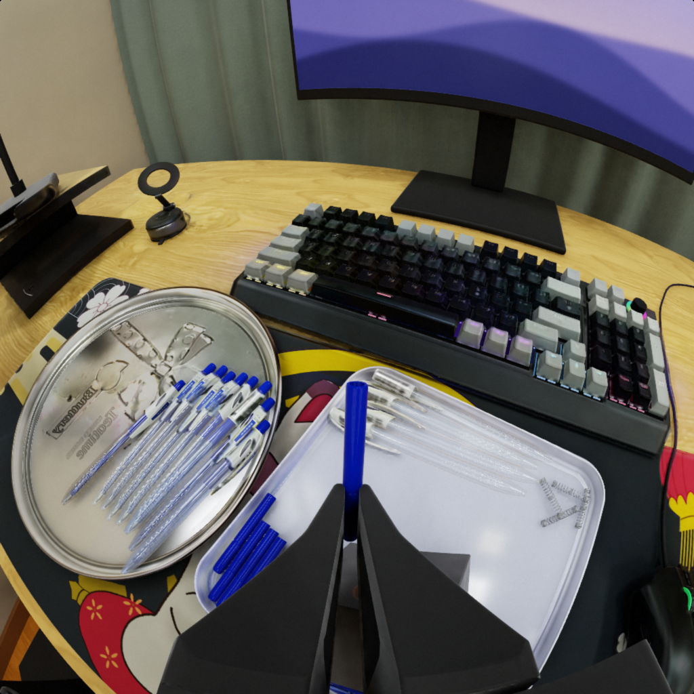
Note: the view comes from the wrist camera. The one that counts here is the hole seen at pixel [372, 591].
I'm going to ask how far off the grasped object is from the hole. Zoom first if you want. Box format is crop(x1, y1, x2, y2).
crop(290, 410, 510, 630)
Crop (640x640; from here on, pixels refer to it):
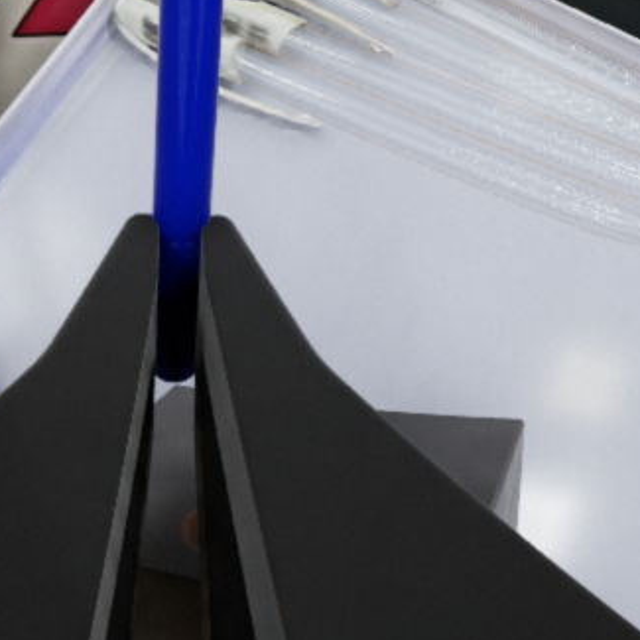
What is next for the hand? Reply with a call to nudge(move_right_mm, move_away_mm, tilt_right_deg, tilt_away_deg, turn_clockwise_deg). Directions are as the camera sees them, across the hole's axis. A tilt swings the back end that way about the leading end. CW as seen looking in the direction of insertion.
nudge(6.5, -7.1, -5, 18, 0)
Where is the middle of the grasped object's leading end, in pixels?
(173, 370)
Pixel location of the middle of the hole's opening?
(238, 526)
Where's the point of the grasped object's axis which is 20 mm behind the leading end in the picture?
(180, 239)
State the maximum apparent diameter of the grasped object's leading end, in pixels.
51
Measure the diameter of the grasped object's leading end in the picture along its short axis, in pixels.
33
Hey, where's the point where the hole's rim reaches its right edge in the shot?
(291, 521)
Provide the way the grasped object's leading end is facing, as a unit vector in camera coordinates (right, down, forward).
[-0.03, 0.98, 0.19]
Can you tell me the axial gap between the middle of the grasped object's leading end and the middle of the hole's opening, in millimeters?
19.0
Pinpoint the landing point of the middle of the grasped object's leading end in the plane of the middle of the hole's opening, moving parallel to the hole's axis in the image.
(182, 499)
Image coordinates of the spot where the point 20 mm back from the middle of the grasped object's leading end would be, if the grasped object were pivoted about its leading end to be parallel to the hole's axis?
(163, 215)
